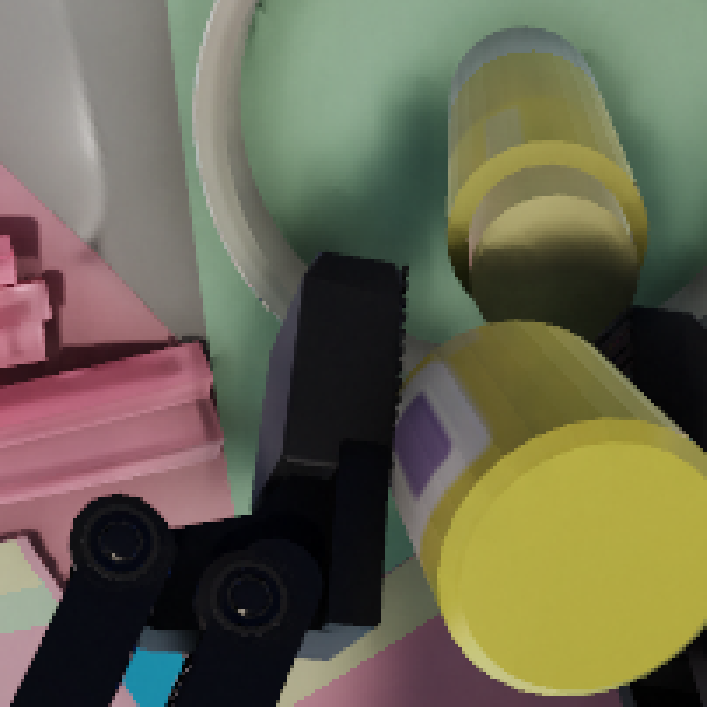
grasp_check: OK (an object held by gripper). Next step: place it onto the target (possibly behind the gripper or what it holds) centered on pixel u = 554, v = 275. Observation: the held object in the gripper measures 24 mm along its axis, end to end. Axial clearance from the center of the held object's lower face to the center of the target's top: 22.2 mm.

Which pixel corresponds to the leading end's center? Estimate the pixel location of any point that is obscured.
(508, 441)

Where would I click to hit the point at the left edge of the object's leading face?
(383, 466)

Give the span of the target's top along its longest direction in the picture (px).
171

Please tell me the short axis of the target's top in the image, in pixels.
154

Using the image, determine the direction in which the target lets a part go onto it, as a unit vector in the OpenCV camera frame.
[0.01, -0.25, 0.97]

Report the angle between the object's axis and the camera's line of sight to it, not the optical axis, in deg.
26

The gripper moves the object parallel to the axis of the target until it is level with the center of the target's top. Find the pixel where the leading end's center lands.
(500, 326)

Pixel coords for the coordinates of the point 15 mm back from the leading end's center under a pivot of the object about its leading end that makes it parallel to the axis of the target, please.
(515, 545)

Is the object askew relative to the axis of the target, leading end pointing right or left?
left

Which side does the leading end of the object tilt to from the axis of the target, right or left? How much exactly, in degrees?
13° left

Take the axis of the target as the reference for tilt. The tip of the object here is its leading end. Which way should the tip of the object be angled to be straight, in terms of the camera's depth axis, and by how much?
Toward the camera, 7°

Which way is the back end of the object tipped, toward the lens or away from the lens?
Toward the lens

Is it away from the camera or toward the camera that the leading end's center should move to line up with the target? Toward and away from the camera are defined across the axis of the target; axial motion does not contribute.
toward

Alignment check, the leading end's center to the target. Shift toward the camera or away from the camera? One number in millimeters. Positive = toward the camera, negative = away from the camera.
+5

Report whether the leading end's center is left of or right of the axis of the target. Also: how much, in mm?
6 mm left

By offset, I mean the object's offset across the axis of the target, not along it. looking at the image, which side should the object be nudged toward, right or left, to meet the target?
right

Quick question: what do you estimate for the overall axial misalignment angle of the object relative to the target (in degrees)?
15
